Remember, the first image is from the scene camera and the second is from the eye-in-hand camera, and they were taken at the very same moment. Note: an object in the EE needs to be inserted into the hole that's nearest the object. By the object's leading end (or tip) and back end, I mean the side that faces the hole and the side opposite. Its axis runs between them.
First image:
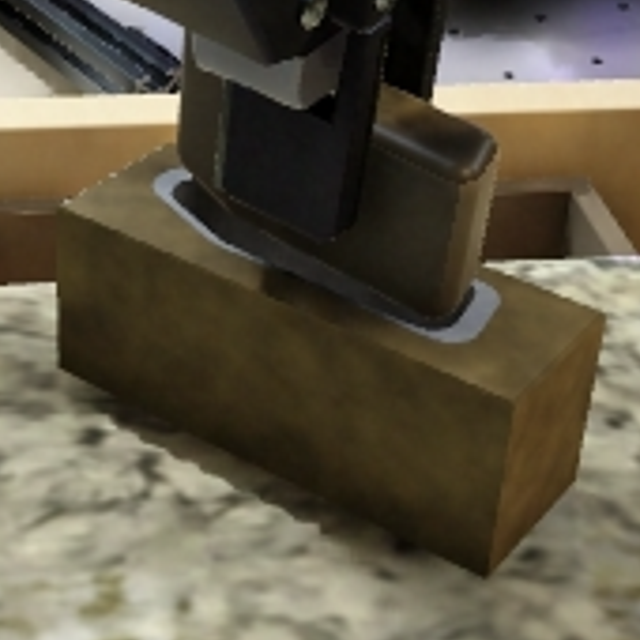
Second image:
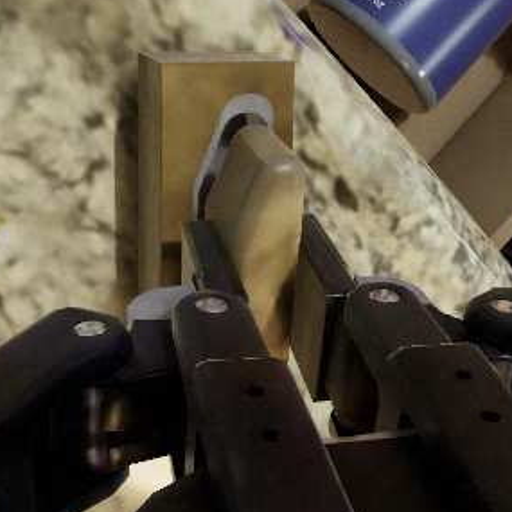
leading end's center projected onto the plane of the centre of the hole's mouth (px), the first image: [310, 250]
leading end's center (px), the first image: [311, 233]

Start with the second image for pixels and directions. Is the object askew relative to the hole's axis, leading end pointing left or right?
right
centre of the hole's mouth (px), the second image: [229, 241]
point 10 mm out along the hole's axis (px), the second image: [242, 255]
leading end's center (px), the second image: [232, 247]
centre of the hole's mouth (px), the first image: [309, 248]
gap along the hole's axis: 3 mm

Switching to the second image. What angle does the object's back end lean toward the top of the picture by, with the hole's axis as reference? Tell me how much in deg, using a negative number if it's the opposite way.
-6
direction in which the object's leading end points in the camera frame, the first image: [-0.08, 0.77, 0.63]
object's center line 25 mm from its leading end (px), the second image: [255, 298]
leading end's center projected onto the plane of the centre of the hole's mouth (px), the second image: [228, 243]
